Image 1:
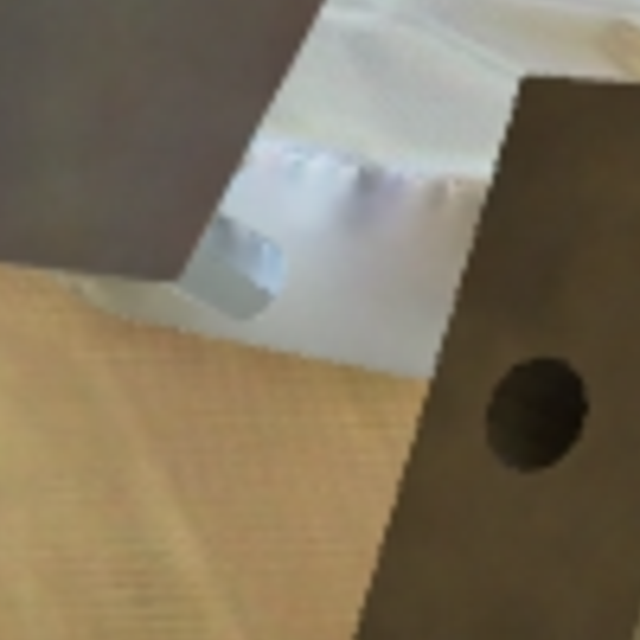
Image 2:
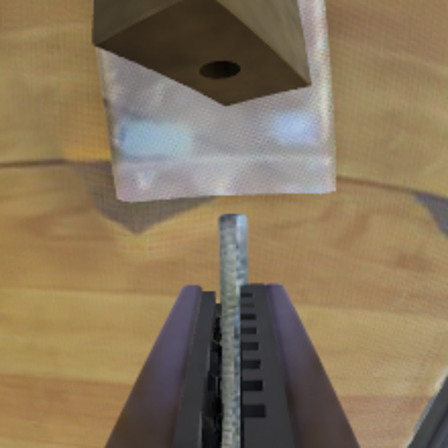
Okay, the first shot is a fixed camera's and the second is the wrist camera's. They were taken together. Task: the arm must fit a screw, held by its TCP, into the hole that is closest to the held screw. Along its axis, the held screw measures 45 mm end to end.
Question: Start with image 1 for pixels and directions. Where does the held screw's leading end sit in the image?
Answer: [255, 282]
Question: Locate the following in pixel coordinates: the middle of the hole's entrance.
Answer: [535, 413]
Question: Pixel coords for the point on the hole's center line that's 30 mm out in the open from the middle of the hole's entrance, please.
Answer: [212, 256]
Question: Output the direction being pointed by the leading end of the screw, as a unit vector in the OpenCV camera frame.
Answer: [0.66, 0.35, 0.67]
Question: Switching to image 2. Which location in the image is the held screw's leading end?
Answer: [232, 214]
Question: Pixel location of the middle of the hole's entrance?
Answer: [219, 70]
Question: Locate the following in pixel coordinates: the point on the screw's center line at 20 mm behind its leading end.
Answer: [234, 335]
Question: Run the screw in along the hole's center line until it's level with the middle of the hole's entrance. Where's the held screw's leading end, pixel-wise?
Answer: [220, 70]
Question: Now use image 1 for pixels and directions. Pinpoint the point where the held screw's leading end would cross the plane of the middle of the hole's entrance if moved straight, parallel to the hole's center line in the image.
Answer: [534, 417]
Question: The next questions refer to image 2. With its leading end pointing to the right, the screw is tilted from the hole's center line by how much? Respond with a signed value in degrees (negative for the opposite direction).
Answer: 3
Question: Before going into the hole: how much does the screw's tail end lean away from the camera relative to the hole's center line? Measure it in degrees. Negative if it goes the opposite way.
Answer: -2
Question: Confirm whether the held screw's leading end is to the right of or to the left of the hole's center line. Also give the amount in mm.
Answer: 0.1 mm right
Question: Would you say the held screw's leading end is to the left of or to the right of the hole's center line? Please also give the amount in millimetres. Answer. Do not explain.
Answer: 0.1 mm right
